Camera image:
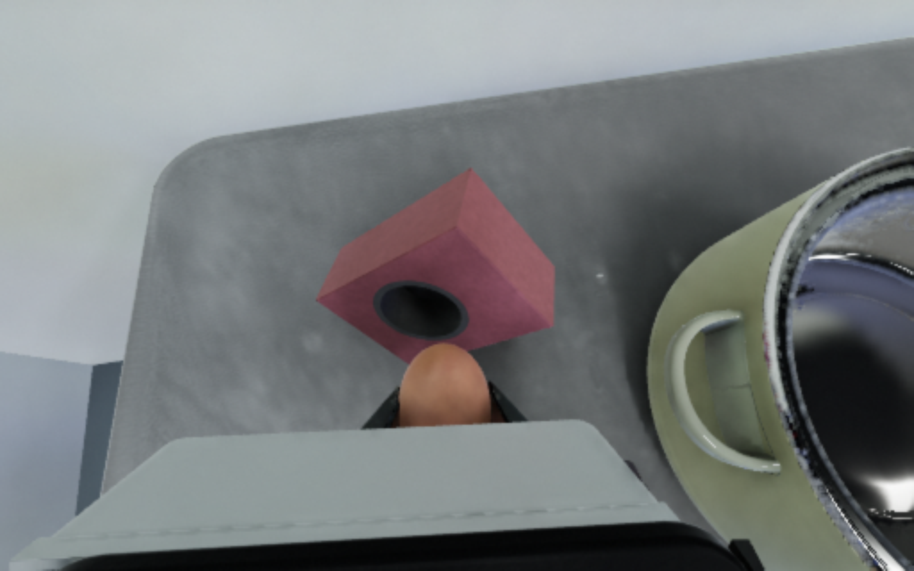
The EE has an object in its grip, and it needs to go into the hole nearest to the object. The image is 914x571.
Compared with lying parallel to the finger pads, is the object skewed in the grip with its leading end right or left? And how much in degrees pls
0°

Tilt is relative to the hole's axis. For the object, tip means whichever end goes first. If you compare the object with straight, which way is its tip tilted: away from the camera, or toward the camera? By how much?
Toward the camera, 11 degrees

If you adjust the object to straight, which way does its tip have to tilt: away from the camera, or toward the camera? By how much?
Away from the camera, 11 degrees

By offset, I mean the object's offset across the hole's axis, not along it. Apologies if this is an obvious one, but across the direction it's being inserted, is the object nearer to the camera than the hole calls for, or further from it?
nearer

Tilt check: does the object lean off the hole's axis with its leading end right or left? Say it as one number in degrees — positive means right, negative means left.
-14
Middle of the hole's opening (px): [420, 313]
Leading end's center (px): [442, 345]
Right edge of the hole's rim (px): [461, 323]
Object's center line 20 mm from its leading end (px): [444, 385]
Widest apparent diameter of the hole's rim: 83 px
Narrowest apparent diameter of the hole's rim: 47 px
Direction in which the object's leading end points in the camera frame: [-0.05, -0.89, 0.46]
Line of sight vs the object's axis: 71°
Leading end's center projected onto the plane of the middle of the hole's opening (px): [448, 316]
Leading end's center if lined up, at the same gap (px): [412, 341]
